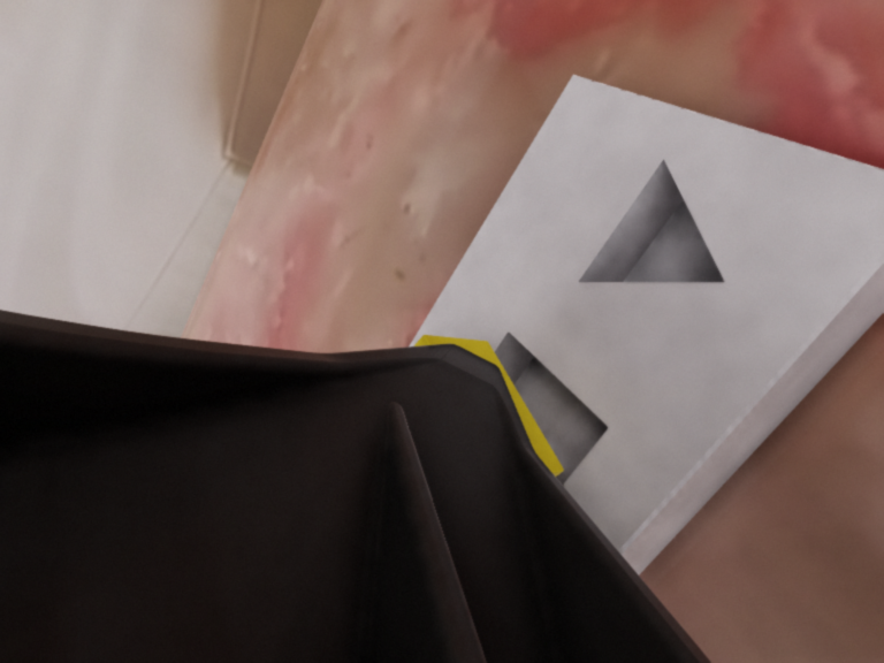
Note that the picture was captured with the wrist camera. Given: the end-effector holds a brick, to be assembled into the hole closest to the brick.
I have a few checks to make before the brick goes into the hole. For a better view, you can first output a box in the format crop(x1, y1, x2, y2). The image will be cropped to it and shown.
crop(280, 200, 740, 660)
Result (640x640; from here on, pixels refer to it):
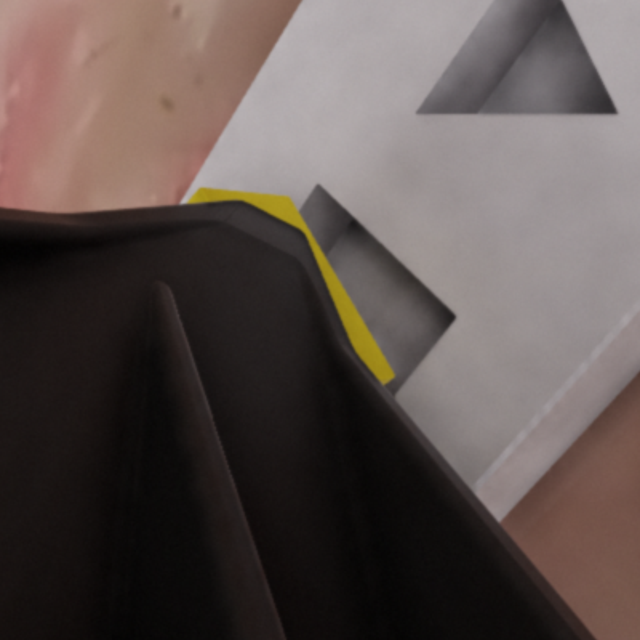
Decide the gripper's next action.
Tilt the brick's tail end 7° up in the image, pivoting on its leading end. Twist it 15° counterclockwise, as seen from its tail end. Move the brick 2.6 mm up in the image and 4.2 mm closer to the camera. Then push it straight in.
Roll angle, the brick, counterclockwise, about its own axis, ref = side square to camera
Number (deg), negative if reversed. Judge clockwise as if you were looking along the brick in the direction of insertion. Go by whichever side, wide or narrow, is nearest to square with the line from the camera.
27
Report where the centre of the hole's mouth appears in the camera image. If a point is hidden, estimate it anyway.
(321, 324)
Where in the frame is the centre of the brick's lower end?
(273, 336)
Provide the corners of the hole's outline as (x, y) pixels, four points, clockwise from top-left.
(317, 182), (457, 316), (324, 483), (219, 330)
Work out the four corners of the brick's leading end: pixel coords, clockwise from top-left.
(289, 194), (396, 376), (257, 477), (181, 306)
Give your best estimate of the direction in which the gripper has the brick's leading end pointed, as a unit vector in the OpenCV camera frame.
[0.71, 0.08, 0.70]
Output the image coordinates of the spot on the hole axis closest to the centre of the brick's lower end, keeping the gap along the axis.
(294, 321)
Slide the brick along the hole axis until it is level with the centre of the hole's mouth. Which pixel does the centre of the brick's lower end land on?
(299, 338)
